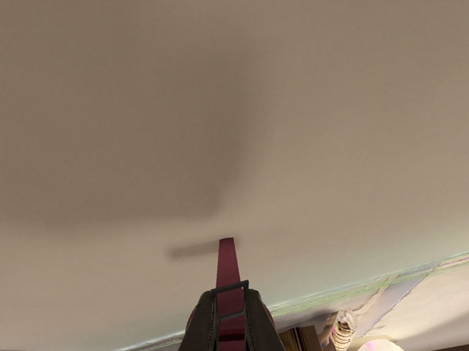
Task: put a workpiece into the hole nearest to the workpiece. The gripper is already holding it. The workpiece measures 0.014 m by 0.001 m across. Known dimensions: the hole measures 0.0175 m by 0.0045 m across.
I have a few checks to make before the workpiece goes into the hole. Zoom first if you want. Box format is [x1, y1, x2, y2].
[190, 251, 290, 351]
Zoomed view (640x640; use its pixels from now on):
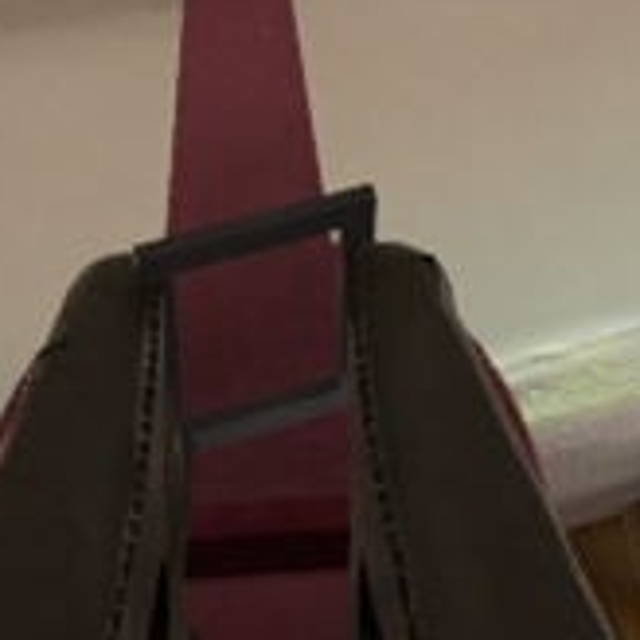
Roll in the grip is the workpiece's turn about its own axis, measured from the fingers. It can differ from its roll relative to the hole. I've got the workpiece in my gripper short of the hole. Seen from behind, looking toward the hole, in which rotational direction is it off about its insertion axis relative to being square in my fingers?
Counter-clockwise
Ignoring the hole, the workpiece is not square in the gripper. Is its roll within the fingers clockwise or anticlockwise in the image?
Anticlockwise
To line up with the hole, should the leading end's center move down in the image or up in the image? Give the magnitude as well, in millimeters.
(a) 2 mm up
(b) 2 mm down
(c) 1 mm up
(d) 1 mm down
b
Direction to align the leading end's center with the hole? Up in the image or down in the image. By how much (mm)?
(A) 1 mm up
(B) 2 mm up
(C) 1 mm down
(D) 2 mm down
D
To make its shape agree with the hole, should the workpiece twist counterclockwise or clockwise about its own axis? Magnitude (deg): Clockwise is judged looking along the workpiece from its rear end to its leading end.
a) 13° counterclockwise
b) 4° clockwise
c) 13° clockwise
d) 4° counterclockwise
c
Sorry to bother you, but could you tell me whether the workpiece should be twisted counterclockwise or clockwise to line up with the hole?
Clockwise
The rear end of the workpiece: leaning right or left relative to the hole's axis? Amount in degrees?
1° left
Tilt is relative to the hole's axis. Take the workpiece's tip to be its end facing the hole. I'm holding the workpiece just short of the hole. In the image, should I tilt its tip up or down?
Up
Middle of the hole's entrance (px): [261, 537]
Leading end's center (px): [262, 424]
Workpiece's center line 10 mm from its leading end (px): [259, 322]
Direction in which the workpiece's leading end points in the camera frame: [0.01, 0.88, 0.47]
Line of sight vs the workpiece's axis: 31°
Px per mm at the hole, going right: 14.0
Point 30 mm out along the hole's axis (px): [259, 425]
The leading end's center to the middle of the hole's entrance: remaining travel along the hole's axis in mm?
Unclear from nearly end-on: about 14 to 28 mm. A look from the side would settle it.
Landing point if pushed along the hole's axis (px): [262, 506]
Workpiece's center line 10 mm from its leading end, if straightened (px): [261, 378]
